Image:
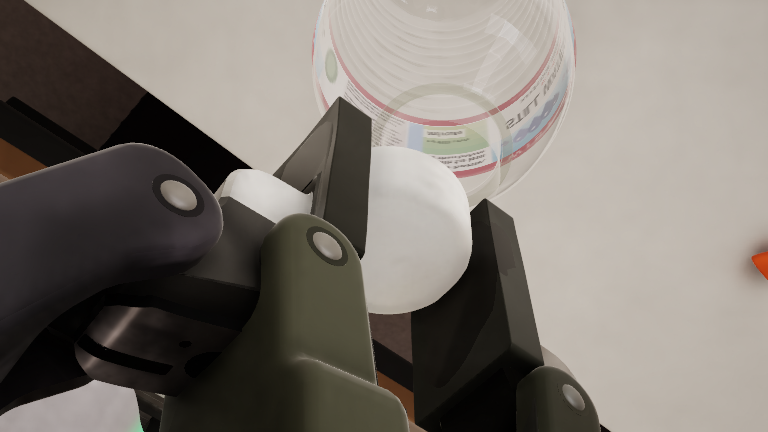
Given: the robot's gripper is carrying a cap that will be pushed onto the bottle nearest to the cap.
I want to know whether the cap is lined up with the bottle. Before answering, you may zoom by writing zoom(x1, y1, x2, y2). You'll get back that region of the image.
zoom(250, 72, 610, 432)
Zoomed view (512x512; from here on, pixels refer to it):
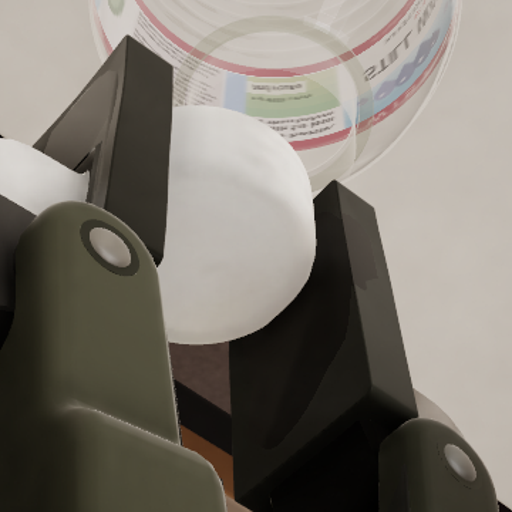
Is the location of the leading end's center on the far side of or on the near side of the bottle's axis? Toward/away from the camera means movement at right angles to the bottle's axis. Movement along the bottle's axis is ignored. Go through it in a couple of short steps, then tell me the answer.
Leading end at (196, 204), bottle at (268, 148)
Gap along the axis ≈ 10.0 mm
Pushed straight on, it lands at (202, 164)
Its miss has a component of 23.2 px to the far side
Scale that way ≈ 6.72 px/mm
Offset = 23.2 / 6.72 = 3.5 mm
So: Far side
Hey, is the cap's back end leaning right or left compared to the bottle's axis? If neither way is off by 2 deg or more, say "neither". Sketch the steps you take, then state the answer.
Leading end at (196, 204)
10 mm back along its center line: (196, 252)
If it were straight, that would be at (188, 249)
The difference has a component of 7.8 px right
At about 8.63 px/mm, that's 7.8 / 8.63 = 0.9 mm
Its back end leans asin(0.9 / 10) = 5° that way, so its leading end points left
So: Right
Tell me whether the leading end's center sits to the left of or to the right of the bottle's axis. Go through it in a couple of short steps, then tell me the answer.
Leading end at (196, 204), bottle at (268, 148)
Gap along the axis ≈ 10.0 mm
Pushed straight on, it lands at (202, 164)
Its miss has a component of 63.4 px left
Scale that way ≈ 7.71 px/mm
Offset = 63.4 / 7.71 = 8.2 mm
So: Left
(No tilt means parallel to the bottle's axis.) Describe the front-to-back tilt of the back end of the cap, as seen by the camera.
Leaning away from the camera
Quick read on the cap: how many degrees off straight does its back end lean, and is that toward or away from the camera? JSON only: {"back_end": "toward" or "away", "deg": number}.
{"back_end": "away", "deg": 2}
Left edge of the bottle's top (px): (181, 138)
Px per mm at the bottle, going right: 7.8
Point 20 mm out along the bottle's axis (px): (262, 233)
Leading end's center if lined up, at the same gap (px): (265, 188)
